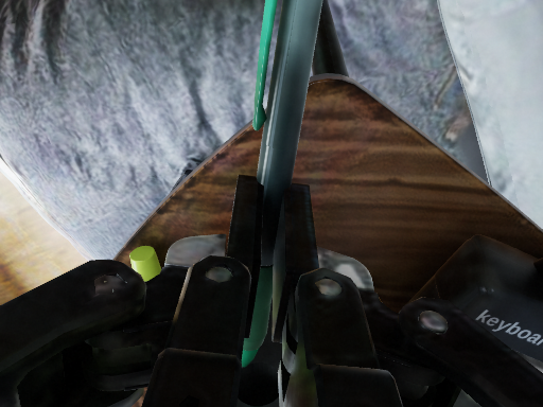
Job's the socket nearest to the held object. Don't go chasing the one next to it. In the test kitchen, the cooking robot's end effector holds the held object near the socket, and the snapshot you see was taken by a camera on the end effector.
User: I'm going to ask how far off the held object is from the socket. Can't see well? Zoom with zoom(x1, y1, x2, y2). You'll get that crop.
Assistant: zoom(160, 267, 300, 407)
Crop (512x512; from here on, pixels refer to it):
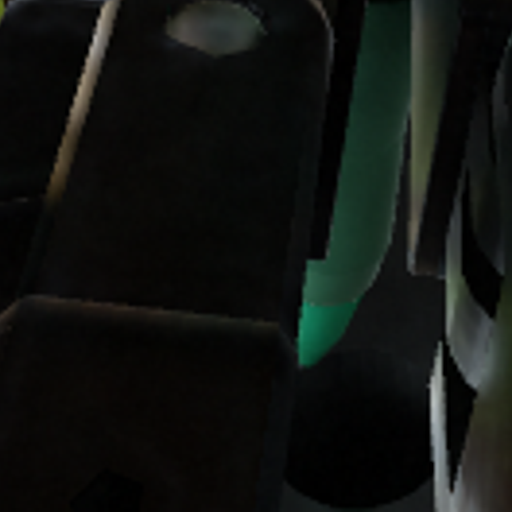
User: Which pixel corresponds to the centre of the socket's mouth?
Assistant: [358, 425]
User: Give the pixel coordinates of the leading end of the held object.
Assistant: [307, 358]
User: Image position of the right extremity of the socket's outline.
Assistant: [451, 417]
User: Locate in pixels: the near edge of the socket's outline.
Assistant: [365, 509]
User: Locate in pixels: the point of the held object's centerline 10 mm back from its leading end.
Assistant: [319, 282]
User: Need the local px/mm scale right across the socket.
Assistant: 11.2
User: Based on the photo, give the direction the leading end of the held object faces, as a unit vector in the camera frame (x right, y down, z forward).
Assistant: [-0.14, 0.85, 0.51]
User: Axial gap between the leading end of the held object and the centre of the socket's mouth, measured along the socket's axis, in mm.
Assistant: 2.4 mm
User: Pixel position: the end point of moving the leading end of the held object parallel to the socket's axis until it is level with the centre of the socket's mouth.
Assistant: [308, 375]
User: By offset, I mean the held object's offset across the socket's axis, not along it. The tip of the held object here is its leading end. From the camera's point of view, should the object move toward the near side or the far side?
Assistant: Toward the near side.
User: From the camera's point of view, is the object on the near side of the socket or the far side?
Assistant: The far side.
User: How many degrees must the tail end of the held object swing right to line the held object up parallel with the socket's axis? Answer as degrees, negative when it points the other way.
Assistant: -9
